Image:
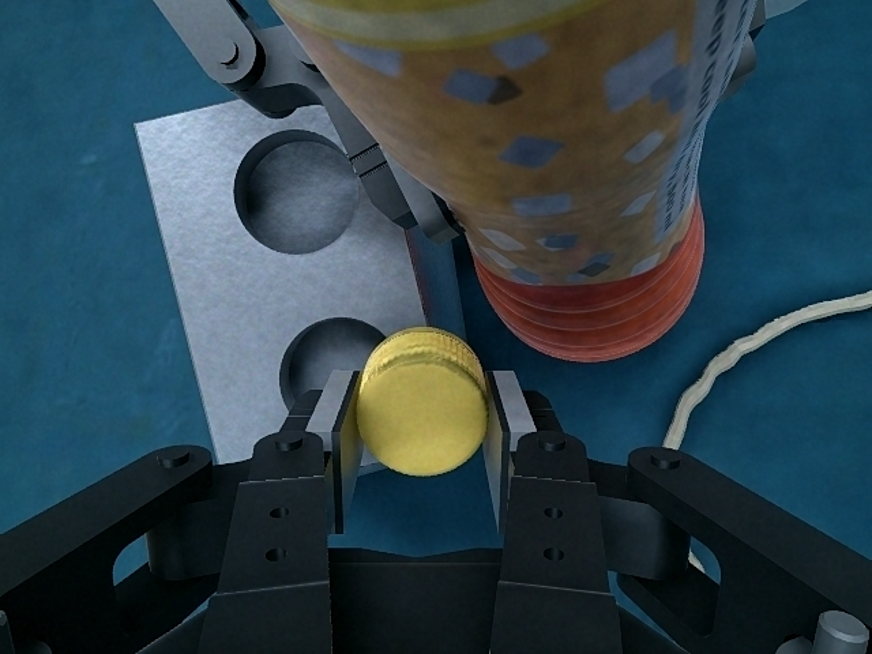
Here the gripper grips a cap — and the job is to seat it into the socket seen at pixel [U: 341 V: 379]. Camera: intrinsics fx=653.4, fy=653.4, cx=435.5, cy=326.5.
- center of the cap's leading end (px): x=423, y=385
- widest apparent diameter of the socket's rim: 124 px
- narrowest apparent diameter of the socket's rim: 122 px
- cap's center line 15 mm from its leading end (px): x=422, y=409
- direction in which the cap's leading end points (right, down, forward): [-0.01, -0.29, 0.96]
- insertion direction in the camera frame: [-0.01, -0.02, 1.00]
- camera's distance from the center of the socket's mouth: 17.8 cm
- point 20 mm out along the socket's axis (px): x=329, y=387
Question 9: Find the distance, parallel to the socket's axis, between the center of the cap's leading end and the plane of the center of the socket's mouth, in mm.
Hard to tell from nearly end-on: probably 0 to 16 mm. A look from the side would settle it.
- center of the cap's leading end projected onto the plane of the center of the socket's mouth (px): x=423, y=380
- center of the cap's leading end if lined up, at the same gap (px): x=334, y=383
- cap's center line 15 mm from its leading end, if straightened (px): x=422, y=392
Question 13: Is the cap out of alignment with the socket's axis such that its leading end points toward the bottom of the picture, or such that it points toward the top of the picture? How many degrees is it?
15 deg up
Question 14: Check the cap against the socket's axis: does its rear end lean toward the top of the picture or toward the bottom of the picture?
down
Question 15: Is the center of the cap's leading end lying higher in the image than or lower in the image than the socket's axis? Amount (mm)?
0 mm
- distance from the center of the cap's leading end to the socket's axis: 22 mm
